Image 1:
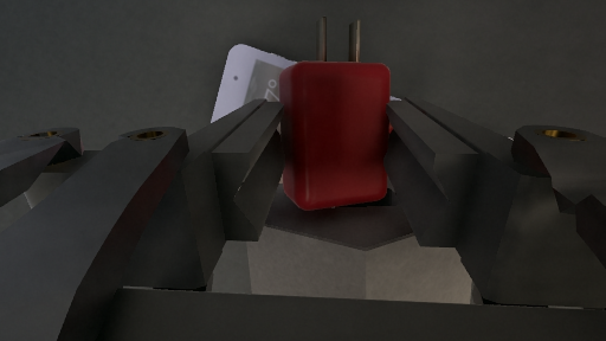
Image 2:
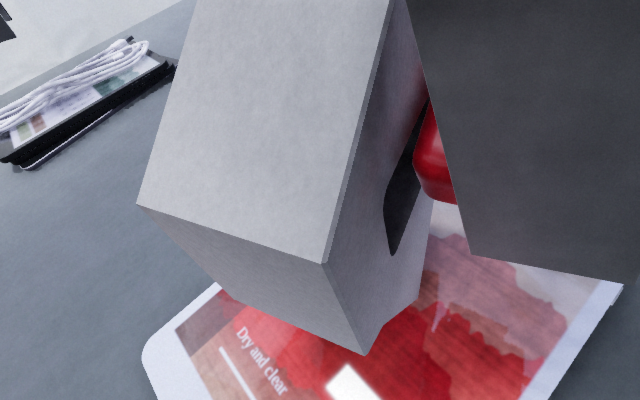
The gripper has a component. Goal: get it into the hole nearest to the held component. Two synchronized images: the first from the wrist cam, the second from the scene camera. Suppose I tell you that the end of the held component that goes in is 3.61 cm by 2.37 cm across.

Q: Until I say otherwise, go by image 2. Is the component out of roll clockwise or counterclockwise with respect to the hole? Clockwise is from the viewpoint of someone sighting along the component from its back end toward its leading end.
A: counterclockwise
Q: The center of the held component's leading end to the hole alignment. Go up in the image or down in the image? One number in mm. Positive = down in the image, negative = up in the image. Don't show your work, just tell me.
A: 14.9
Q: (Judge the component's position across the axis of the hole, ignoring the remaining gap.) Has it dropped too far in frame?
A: No
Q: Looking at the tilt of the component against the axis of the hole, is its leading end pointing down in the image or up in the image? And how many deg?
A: up, 1°
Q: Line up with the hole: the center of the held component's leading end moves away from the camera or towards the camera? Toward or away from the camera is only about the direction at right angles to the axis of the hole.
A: away
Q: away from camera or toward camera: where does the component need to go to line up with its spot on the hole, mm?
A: away from camera, 3.7 mm
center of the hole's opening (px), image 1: (350, 196)
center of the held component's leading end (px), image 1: (333, 199)
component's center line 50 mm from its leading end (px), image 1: (333, 62)
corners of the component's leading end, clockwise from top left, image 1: (284, 196), (359, 187), (386, 201), (300, 214)
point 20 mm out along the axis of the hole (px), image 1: (349, 150)
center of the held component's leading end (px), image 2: (433, 116)
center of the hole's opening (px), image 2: (411, 176)
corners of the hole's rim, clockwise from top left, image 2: (431, 87), (431, 161), (391, 264), (380, 200)
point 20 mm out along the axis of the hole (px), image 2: (497, 190)
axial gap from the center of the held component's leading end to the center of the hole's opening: 3.5 mm
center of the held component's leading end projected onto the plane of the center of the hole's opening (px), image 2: (418, 115)
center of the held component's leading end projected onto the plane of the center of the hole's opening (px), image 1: (334, 207)
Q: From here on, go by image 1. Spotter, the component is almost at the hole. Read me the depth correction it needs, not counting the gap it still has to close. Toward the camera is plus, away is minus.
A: -13.7 mm
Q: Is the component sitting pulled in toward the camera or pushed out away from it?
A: Pulled in toward the camera, 13.7 mm.
